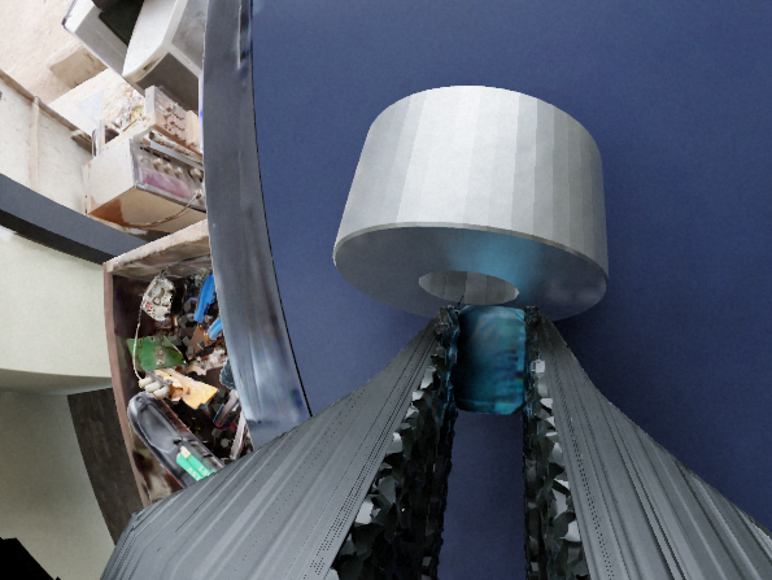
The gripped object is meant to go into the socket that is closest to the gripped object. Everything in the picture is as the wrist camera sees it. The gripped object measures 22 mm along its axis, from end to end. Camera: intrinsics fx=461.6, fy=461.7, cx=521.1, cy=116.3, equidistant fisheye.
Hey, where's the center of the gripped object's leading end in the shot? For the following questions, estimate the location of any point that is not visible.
(494,309)

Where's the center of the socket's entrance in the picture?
(468,289)

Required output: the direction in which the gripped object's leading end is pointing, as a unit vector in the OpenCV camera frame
[0.06, -0.87, 0.50]

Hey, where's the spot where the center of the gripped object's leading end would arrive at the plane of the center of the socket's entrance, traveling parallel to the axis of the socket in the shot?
(495,297)

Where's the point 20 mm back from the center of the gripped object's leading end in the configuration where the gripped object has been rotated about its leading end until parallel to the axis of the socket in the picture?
(487,401)

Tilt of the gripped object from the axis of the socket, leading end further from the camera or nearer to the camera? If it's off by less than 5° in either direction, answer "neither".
nearer

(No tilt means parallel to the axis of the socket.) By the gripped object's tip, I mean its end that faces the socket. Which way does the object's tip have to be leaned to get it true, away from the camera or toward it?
Away

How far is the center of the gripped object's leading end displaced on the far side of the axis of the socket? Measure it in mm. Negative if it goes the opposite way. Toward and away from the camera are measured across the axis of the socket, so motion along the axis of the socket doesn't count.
3

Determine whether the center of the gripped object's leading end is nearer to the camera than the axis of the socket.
no
